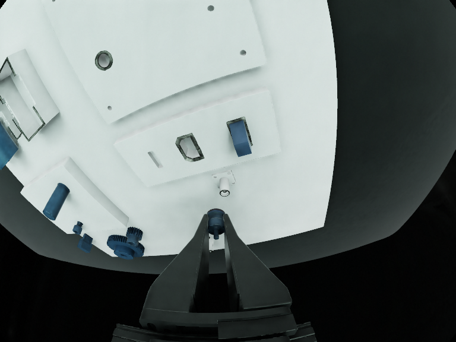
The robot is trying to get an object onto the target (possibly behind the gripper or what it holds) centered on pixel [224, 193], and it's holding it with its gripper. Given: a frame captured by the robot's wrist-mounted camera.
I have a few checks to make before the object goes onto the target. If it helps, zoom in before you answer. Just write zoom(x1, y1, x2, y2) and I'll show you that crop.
zoom(150, 160, 250, 260)
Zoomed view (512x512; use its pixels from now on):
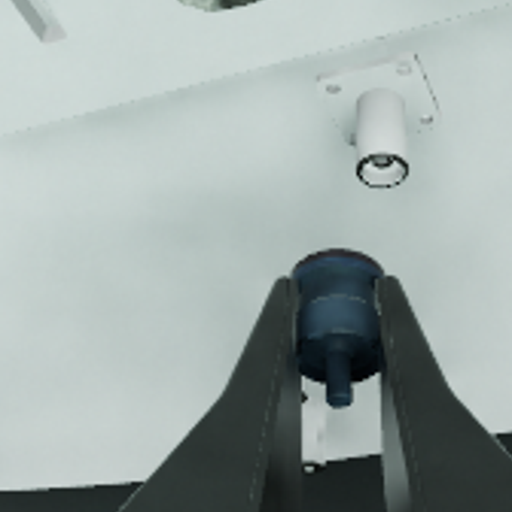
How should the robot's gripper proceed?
Swing the object's back end 7° farther from the camera, pivoting on its leading end. Shift the object 7 mm right and 1 mm closer to the camera. Then guide it straight on.
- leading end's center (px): (337, 279)
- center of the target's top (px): (382, 172)
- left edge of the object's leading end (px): (288, 279)
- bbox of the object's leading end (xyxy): [288, 246, 386, 309]
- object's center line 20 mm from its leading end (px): (339, 391)
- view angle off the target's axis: 50°
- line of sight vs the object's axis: 49°
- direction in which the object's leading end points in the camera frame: [-0.05, -0.59, 0.81]
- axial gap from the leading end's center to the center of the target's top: 20 mm
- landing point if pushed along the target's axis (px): (338, 175)
